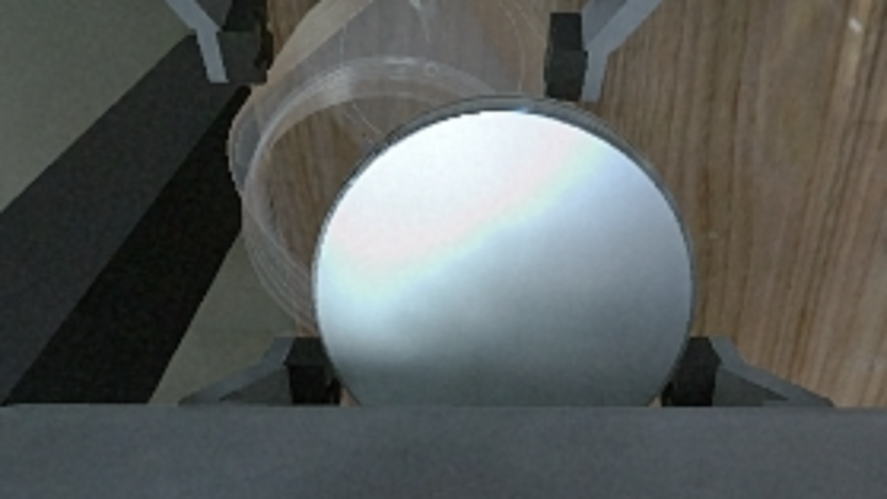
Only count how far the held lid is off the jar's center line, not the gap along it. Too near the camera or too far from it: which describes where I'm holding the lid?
Too near the camera.

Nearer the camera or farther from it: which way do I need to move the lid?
Farther from it.

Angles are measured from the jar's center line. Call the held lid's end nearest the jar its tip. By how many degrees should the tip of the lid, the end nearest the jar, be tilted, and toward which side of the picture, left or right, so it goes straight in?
2° to the left

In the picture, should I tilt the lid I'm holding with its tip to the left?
Yes

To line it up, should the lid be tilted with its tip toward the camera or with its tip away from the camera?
Tilt it 13° with its tip toward the camera.

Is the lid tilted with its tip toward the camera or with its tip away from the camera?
It's tilted 13° with its tip away from the camera.

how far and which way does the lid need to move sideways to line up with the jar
26.8 mm left
